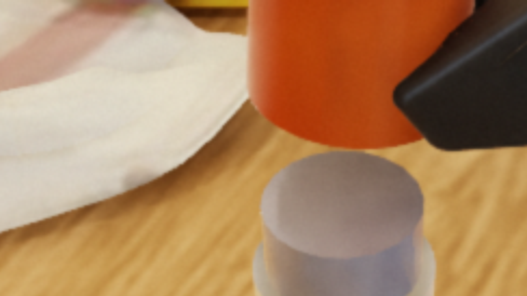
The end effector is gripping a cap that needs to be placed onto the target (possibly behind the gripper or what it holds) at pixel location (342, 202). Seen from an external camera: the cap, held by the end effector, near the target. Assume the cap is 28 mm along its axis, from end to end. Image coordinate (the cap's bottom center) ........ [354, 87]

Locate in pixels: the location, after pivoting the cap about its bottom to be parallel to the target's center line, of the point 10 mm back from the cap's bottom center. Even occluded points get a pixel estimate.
[352, 19]
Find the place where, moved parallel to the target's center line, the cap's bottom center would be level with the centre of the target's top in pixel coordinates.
[356, 197]
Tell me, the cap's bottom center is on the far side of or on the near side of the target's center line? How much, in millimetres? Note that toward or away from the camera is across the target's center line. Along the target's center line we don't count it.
far side, 0.9 mm
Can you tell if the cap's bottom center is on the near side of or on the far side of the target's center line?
far side
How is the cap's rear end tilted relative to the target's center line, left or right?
right
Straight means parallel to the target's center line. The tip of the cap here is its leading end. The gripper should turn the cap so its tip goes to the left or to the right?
So the tip goes to the right.
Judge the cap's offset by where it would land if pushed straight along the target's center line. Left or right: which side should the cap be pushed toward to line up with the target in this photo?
left
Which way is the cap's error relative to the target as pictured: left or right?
Right
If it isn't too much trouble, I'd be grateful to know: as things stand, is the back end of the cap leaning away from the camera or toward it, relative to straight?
Away
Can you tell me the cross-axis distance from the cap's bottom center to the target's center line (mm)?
2.1 mm
